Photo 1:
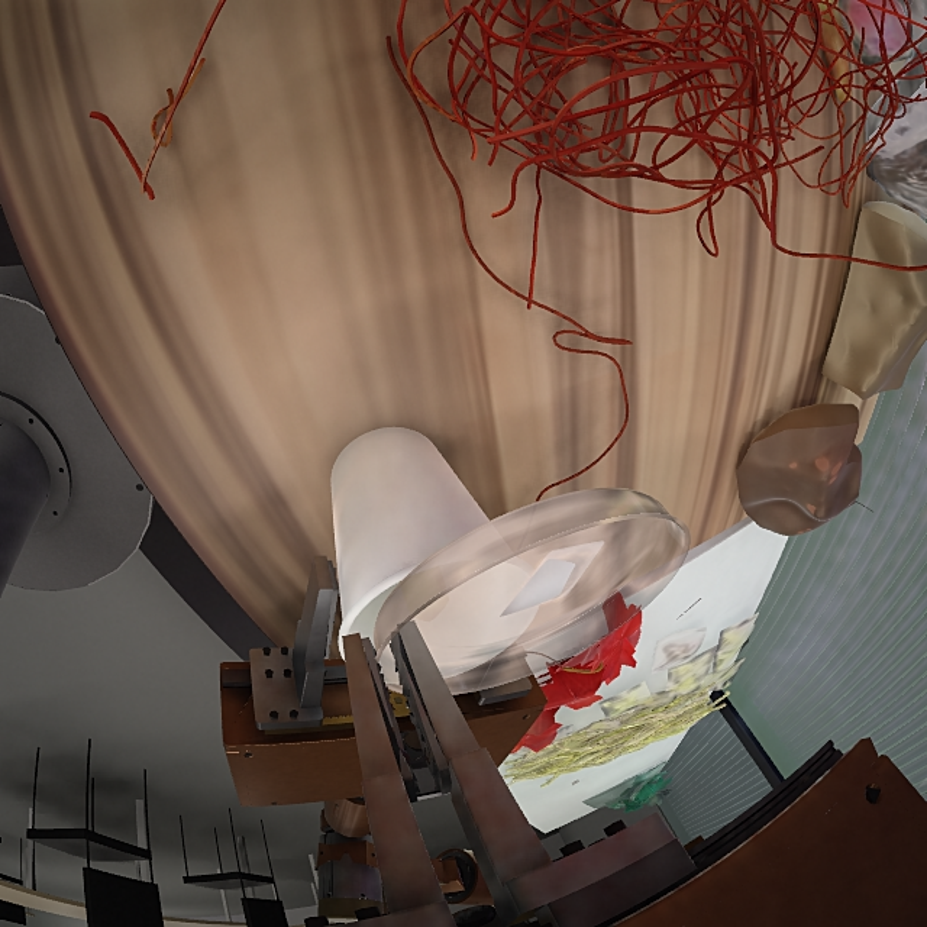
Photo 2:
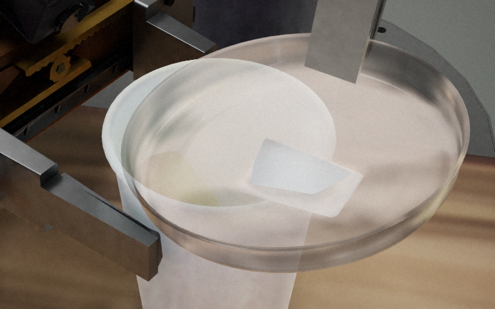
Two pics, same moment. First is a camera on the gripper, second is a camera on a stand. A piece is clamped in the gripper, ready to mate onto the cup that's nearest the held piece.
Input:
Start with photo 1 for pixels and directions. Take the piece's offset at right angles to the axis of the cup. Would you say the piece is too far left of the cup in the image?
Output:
No

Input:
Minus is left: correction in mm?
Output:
-26.9 mm

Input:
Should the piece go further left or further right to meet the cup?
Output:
left

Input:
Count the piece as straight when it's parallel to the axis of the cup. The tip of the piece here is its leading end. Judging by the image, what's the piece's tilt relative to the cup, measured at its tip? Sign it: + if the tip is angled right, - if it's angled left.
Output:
3.1°

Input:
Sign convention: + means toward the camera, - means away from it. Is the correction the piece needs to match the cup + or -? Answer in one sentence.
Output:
The correction is -.

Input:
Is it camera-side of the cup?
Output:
Yes.

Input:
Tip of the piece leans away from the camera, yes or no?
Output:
No

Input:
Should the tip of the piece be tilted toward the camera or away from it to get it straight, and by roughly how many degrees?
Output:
Away from the camera, 9.3°

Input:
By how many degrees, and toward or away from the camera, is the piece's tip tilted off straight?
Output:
9.3 degrees, toward the camera.
